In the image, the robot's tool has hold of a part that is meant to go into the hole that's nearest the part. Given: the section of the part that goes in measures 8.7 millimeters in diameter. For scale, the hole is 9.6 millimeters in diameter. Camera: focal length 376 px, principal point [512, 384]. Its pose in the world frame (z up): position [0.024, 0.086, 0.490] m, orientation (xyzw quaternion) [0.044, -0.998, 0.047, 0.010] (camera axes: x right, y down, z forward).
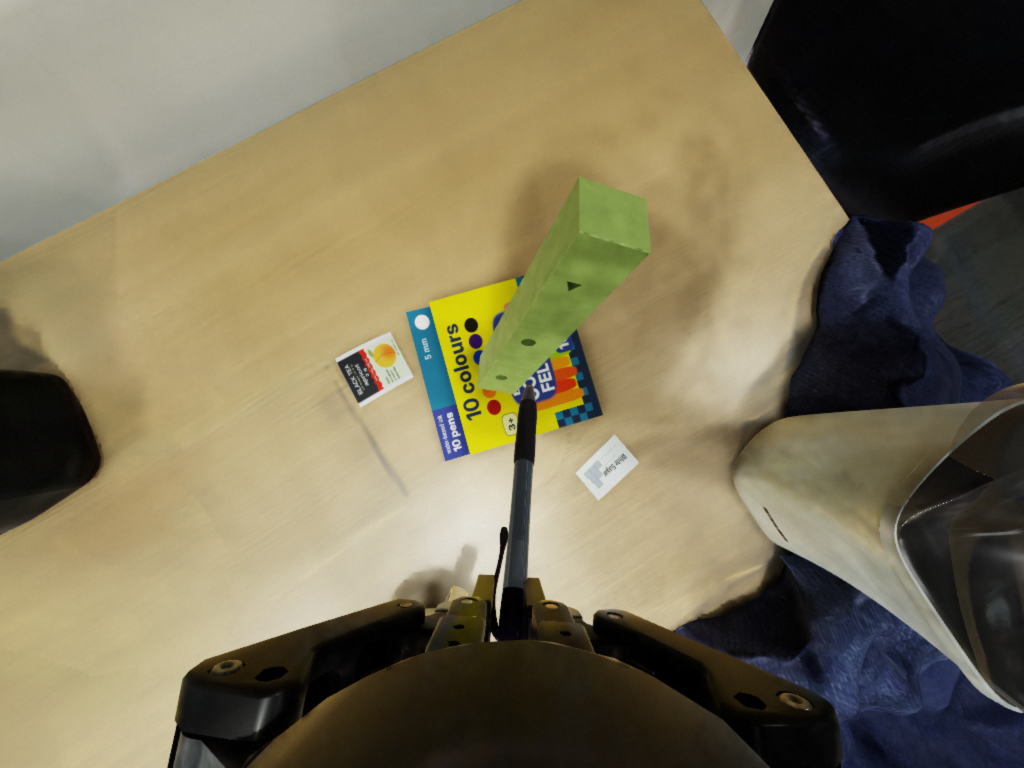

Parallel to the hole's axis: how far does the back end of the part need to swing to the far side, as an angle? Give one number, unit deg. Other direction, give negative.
18

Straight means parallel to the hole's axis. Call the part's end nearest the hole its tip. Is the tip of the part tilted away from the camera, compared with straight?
Yes

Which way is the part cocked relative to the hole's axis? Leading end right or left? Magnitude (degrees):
Right, 1°

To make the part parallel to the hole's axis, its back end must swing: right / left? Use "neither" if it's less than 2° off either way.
neither

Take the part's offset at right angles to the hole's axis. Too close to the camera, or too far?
Too close.

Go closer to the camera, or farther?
Farther.

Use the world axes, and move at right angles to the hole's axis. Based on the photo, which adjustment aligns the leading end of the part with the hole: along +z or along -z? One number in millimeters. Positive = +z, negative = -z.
-5

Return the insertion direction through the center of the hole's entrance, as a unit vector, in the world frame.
[0.01, -0.96, -0.28]

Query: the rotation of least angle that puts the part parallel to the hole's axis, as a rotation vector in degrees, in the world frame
[-18, -1, 2]

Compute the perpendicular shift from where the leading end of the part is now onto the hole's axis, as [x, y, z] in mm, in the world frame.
[1.7, 1.6, -5.5]

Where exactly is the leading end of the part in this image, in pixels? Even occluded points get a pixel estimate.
[529, 385]

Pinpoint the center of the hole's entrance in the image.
[528, 342]

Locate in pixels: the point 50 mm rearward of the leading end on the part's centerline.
[523, 458]

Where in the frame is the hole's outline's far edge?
[528, 346]

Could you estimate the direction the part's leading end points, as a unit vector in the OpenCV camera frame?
[0.09, -0.76, 0.64]

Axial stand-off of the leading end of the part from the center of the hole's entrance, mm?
32 mm

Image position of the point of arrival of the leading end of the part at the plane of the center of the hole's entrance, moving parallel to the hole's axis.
[531, 338]
